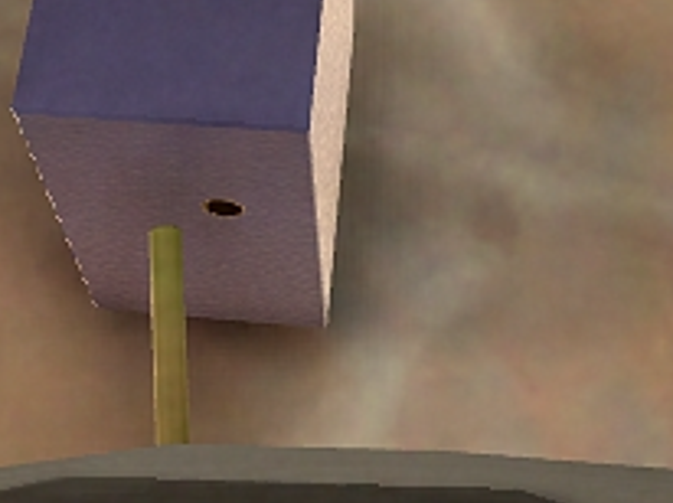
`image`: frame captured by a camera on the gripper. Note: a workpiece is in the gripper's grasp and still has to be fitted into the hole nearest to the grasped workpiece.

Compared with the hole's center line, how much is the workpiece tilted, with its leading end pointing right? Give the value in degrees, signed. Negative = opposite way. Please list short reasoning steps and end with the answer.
Leading end at (165, 231)
20 mm back along its center line: (169, 398)
If it were straight, that would be at (141, 396)
The difference has a component of 27.8 px right
At about 8.99 px/mm, that's 27.8 / 8.99 = 3.1 mm
Its back end leans asin(3.1 / 20) = 9° that way, so its leading end points left
Answer: -9
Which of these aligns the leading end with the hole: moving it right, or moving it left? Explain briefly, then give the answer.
Leading end at (165, 231), hole at (222, 208)
Gap along the axis ≈ 6.0 mm
Pushed straight in, it lands at (172, 185)
Its miss has a component of 53.2 px left
Scale that way ≈ 8.33 px/mm
Offset = 53.2 / 8.33 = 6.4 mm
Answer: Right
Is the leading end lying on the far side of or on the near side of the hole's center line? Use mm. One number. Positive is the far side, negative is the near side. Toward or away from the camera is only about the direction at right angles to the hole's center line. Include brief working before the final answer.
Leading end at (165, 231), hole at (222, 208)
Gap along the axis ≈ 6.0 mm
Pushed straight in, it lands at (172, 185)
Its miss has a component of 15.5 px to the near side
Scale that way ≈ 3.4 px/mm
Offset = 15.5 / 3.4 = 4.6 mm
Answer: -4.6
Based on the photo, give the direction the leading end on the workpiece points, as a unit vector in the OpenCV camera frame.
[-0.01, -0.88, 0.47]
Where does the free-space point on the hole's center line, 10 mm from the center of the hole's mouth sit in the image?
(213, 285)
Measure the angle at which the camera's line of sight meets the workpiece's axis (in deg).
67
